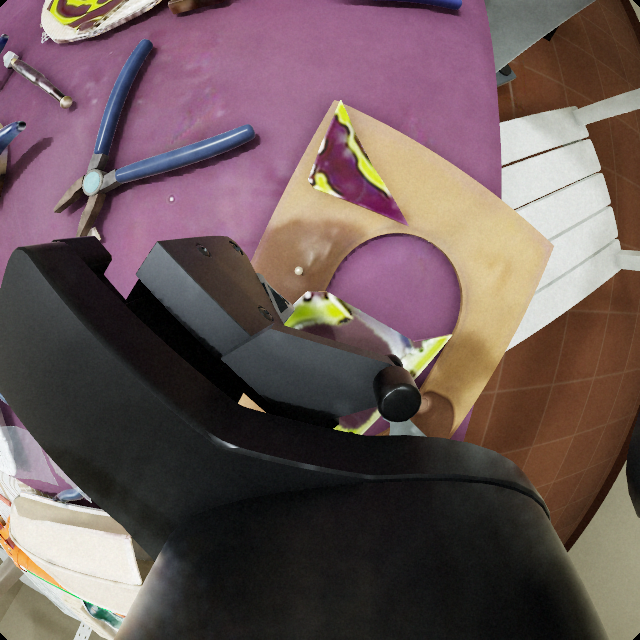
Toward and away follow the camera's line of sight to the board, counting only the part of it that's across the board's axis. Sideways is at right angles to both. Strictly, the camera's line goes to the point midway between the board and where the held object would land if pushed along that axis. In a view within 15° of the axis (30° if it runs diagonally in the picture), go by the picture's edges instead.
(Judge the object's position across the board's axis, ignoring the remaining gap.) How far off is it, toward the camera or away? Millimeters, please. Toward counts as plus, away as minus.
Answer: +18 mm
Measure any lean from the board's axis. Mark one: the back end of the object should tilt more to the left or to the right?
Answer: left
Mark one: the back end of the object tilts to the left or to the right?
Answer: right
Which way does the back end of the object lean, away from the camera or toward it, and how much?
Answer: Toward the camera, 4 degrees.
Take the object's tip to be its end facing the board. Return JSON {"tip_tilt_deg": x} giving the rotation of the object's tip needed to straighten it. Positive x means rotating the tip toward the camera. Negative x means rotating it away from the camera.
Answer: {"tip_tilt_deg": 4}
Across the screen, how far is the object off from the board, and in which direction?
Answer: 21 mm to the left
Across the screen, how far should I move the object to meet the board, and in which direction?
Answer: 21 mm to the right
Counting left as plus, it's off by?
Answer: 21 mm
